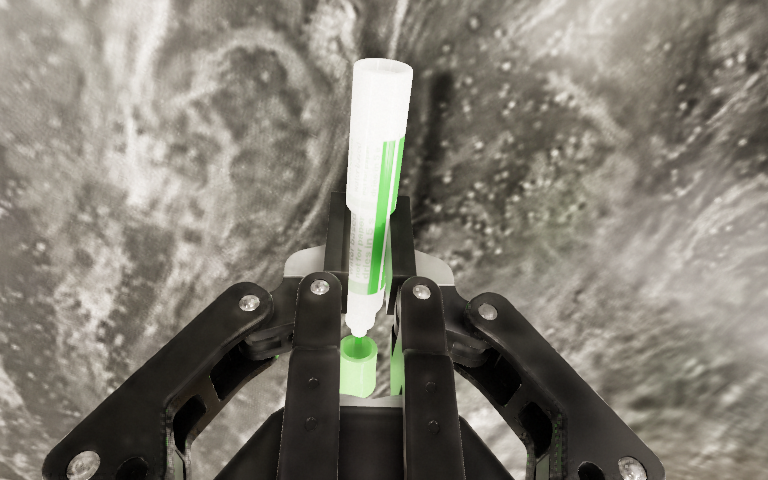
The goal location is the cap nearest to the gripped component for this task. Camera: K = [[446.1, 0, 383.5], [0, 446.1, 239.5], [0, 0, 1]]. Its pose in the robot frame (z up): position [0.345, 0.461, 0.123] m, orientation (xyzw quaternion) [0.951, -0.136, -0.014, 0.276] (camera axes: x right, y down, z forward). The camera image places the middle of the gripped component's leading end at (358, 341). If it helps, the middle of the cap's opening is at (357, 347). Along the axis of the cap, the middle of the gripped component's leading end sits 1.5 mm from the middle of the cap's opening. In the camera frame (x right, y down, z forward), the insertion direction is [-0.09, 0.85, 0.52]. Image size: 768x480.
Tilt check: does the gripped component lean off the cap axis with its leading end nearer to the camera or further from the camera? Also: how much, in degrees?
Further, 5°
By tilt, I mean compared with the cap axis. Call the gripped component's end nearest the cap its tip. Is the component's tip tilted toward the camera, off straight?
No.
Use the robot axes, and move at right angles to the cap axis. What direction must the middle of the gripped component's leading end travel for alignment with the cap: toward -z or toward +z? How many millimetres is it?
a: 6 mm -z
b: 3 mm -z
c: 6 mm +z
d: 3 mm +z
d
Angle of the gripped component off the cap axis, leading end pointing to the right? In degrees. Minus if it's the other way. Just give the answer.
-1
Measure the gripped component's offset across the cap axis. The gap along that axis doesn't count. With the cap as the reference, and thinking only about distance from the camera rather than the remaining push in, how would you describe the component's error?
Further from the camera than the target
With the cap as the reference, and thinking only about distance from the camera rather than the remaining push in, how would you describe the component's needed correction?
Closer to the camera
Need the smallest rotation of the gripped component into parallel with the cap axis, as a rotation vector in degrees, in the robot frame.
[-5, 2, 0]
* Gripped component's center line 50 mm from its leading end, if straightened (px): (365, 243)
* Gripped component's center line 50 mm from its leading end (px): (366, 250)
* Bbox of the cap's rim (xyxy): [342, 337, 372, 359]
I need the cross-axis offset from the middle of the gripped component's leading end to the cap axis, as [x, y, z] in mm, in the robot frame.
[-0.1, 0.1, 2.5]
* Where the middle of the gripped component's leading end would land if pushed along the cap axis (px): (358, 343)
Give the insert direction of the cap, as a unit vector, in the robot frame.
[-0.35, -0.94, 0.01]
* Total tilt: 5°
